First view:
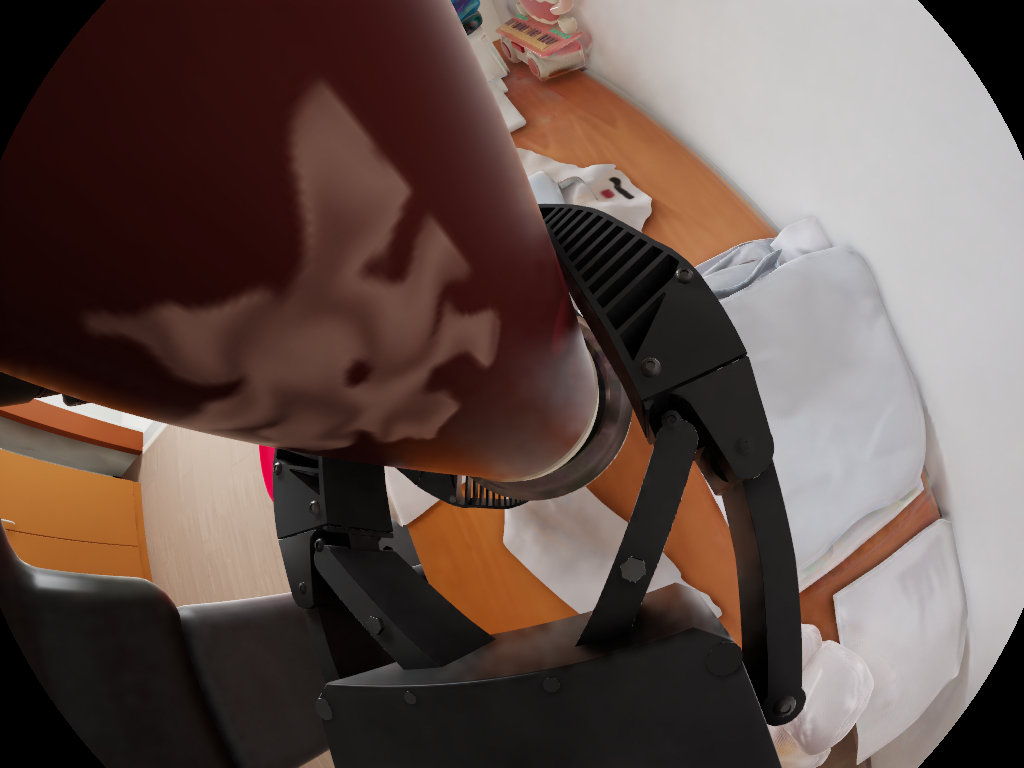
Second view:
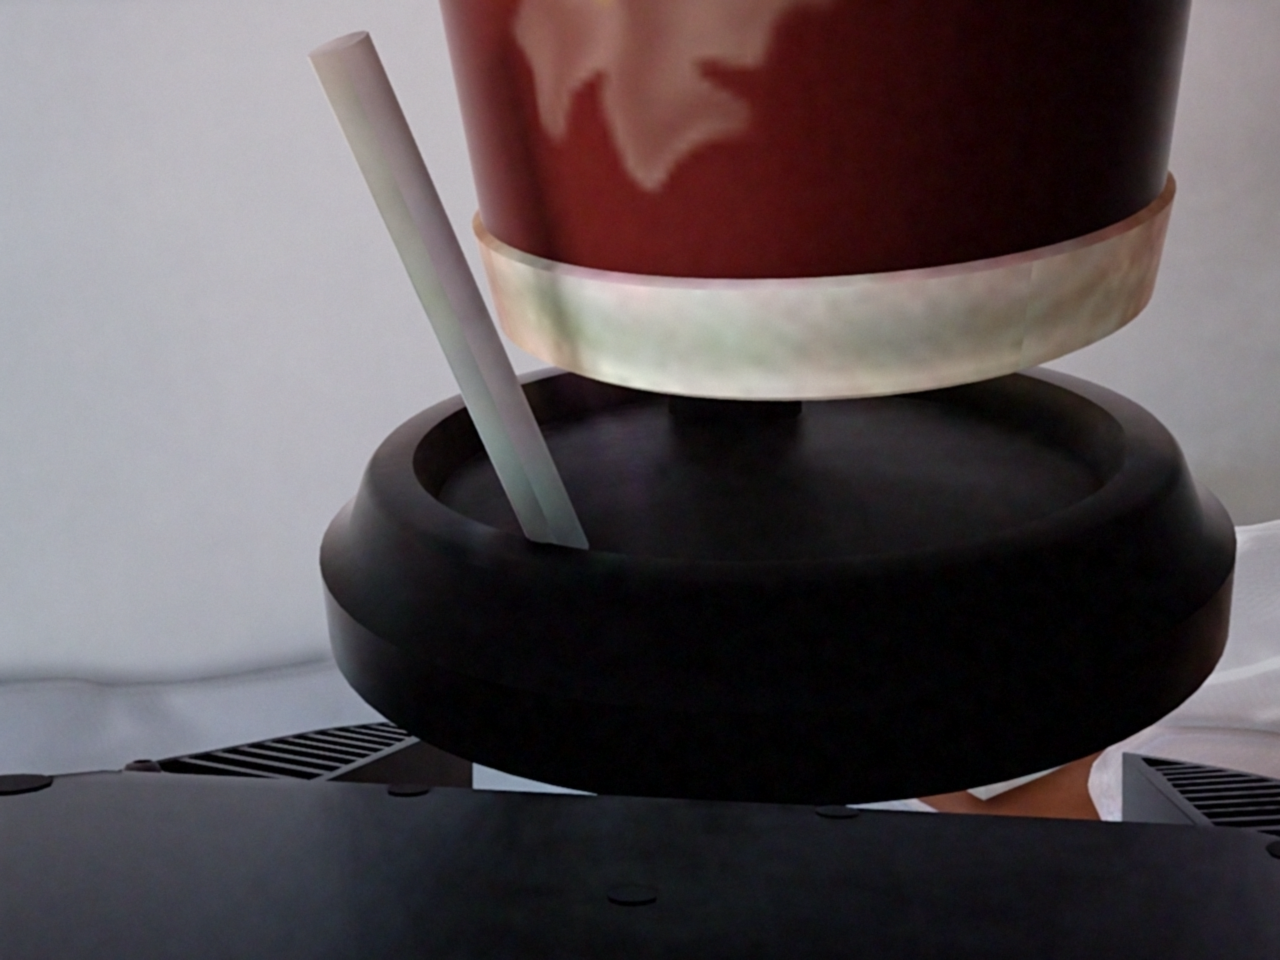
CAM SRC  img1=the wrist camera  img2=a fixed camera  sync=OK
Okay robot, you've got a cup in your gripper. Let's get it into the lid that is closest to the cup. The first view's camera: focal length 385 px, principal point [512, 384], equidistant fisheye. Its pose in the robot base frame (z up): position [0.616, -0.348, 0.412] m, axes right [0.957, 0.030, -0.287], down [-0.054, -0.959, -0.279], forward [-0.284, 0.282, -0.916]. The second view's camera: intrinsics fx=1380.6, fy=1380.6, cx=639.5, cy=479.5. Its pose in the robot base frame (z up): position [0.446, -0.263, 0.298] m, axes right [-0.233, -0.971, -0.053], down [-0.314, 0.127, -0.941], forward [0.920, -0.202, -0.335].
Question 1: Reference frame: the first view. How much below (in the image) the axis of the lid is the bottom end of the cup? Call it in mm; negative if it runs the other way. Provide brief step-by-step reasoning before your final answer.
Leading end at [518, 400], lid at [528, 395]
Gap along the axis ≈ 14.9 mm
Pushed straight in, it lands at [528, 408]
Its miss has a component of 13.3 px down in the image
Scale that way ≈ 2.24 px/mm
Offset = 13.3 / 2.24 = 5.9 mm
=> 5.9

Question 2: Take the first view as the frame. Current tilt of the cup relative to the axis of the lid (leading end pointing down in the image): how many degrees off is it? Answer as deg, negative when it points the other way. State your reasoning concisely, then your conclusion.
Leading end at [518, 400]
50 mm back along its center line: [457, 350]
If it were straight, that would be at [470, 357]
The difference has a component of 8.4 px up in the image
At about 3.31 px/mm, that's 8.4 / 3.31 = 2.5 mm
Its top leans asin(2.5 / 50) = 3° that way, so its leading end points down in the image
=> 3
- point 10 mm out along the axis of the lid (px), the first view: [522, 389]
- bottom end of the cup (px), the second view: [815, 286]
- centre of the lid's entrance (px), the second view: [761, 434]
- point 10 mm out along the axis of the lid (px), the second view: [759, 340]
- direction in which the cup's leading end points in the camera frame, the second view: [0.08, 0.91, 0.42]
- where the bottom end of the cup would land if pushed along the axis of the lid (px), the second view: [816, 427]
